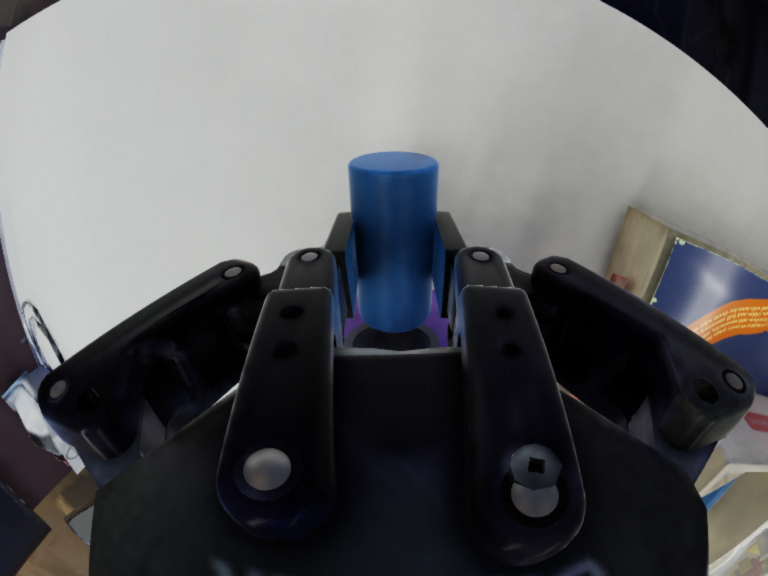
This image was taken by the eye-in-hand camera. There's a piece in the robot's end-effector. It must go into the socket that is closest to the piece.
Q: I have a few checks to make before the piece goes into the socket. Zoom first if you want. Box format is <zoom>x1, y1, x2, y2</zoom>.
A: <zoom>240, 60, 580, 400</zoom>
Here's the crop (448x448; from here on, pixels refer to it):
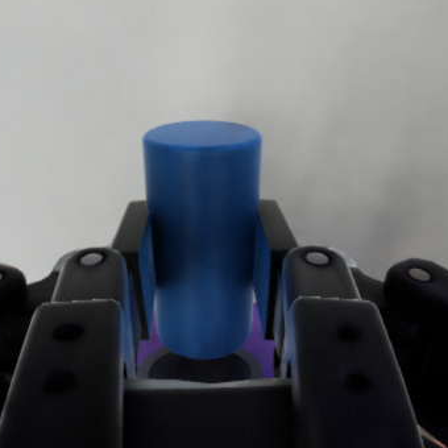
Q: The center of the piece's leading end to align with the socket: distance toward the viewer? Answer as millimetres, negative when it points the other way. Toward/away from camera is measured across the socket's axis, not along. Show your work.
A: Leading end at (204, 328), socket at (199, 372)
Gap along the axis ≈ 11.2 mm
Pushed straight in, it lands at (204, 359)
Its miss has a component of 12.0 px away from the viewer
Scale that way ≈ 1.69 px/mm
Offset = 12.0 / 1.69 = 7.1 mm
Final answer: +7.1
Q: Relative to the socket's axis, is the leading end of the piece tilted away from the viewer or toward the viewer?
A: away
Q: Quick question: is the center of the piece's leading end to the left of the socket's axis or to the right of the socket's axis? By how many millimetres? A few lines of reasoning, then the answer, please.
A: Leading end at (204, 328), socket at (199, 372)
Gap along the axis ≈ 11.2 mm
Pushed straight in, it lands at (204, 359)
Its miss has a component of 5.2 px to the right
Scale that way ≈ 3.21 px/mm
Offset = 5.2 / 3.21 = 1.6 mm
Final answer: right, 1.6 mm
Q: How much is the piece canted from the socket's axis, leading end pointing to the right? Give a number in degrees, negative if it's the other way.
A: 0
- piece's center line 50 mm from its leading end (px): (202, 171)
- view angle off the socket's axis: 57°
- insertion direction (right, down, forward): [0.03, 0.92, 0.40]
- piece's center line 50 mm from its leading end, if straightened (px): (200, 163)
